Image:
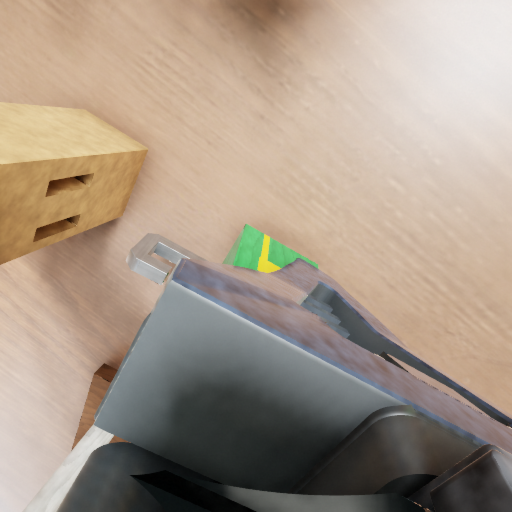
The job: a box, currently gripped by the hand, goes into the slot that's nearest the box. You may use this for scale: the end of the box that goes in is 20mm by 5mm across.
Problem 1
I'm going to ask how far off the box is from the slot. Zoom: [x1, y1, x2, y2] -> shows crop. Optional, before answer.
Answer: [0, 130, 220, 350]
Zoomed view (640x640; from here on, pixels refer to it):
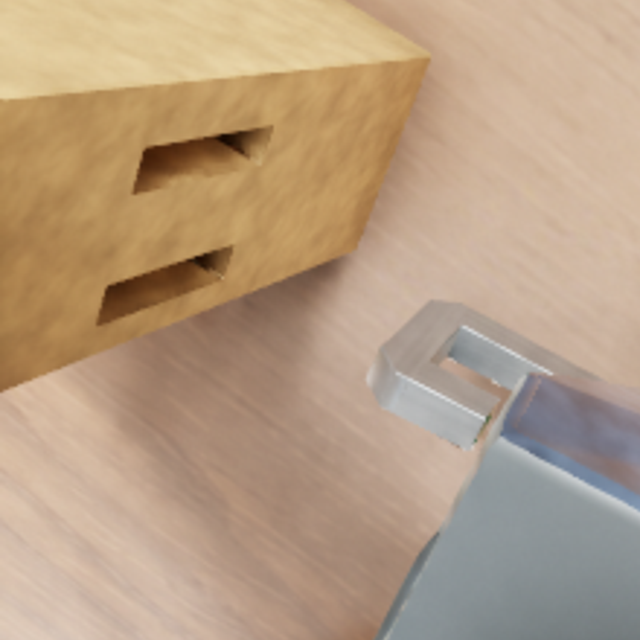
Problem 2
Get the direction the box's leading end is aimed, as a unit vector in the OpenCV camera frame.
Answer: [-0.86, -0.48, -0.15]
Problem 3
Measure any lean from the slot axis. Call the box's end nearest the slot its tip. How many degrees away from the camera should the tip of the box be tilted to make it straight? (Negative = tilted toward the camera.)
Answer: 8°
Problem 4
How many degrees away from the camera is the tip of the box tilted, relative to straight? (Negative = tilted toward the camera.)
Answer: -8°
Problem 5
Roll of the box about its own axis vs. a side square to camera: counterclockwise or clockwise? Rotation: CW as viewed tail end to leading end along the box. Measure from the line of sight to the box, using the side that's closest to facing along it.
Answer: counterclockwise
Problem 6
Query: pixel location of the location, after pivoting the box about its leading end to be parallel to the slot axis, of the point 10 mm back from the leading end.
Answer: (474, 384)
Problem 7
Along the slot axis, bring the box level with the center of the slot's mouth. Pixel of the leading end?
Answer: (177, 201)
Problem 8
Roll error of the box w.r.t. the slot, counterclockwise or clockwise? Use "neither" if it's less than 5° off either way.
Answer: neither
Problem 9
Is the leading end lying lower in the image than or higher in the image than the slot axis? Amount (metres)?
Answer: lower, 0.0060 m
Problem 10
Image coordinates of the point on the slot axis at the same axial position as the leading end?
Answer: (428, 292)
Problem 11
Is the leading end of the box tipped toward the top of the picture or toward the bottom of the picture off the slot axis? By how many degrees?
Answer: down, 4°
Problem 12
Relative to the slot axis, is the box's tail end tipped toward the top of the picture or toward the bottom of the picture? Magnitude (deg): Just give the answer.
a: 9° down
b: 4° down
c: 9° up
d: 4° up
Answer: d
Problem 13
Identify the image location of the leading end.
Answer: (398, 337)
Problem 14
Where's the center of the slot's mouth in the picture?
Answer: (208, 157)
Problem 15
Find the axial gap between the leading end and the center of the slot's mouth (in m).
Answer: 0.0293 m
